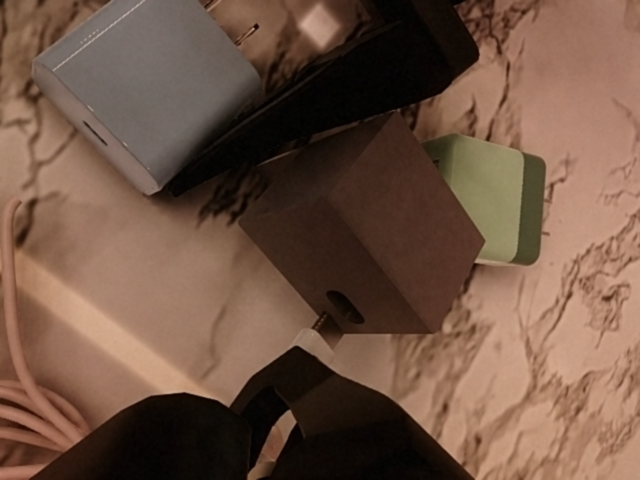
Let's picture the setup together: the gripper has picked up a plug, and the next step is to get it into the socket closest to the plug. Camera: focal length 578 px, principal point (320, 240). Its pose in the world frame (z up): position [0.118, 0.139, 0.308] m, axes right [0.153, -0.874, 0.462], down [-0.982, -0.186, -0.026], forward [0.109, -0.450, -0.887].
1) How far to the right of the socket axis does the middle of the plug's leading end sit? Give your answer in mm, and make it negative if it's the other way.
-0.3
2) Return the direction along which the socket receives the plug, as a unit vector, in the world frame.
[0.80, -0.56, -0.20]
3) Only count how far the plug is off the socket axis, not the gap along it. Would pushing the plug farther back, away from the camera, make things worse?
Yes
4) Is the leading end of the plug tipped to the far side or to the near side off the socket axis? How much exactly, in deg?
6° to the far side
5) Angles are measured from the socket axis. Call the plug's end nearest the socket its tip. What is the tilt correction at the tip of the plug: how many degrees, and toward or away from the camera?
6° toward the camera
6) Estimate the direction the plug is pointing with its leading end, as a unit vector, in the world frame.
[0.75, -0.59, -0.29]
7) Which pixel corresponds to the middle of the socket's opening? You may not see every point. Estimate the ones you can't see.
(345, 307)
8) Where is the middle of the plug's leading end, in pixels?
(333, 322)
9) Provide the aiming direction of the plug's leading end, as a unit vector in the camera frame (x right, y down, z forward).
[0.50, -0.62, 0.61]
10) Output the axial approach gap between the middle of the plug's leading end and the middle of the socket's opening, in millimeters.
1.4
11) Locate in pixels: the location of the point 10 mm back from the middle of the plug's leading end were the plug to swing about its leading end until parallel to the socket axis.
(312, 354)
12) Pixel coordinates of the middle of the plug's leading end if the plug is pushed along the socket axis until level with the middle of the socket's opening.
(336, 318)
